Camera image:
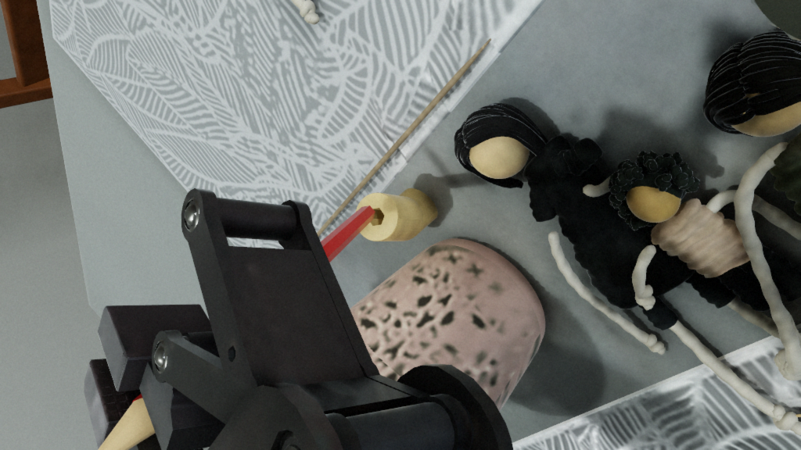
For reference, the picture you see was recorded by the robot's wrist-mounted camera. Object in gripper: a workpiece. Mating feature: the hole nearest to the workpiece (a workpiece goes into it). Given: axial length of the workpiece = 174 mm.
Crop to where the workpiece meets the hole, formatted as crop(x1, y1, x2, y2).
crop(320, 160, 420, 260)
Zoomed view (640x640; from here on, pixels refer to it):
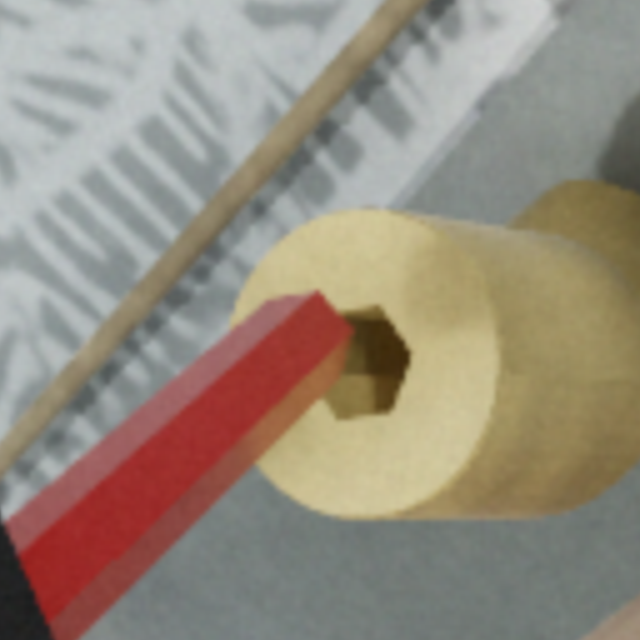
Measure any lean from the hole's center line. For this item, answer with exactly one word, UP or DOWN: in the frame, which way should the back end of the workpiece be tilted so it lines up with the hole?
UP
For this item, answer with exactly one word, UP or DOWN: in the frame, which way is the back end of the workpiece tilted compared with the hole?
DOWN
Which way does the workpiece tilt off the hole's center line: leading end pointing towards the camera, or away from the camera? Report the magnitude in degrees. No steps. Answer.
14° away
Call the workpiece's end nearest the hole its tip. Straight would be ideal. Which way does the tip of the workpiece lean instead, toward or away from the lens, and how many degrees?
Away from the lens, 14°
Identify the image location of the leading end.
(306, 336)
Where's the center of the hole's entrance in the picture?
(358, 363)
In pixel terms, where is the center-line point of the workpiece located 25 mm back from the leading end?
(206, 428)
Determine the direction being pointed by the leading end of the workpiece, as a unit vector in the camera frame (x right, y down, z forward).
[0.19, -0.25, 0.95]
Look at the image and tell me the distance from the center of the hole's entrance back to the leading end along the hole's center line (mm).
10
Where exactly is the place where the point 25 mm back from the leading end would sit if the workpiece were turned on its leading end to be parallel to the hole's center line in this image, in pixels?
(118, 320)
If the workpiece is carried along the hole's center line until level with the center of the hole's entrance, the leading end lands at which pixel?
(372, 342)
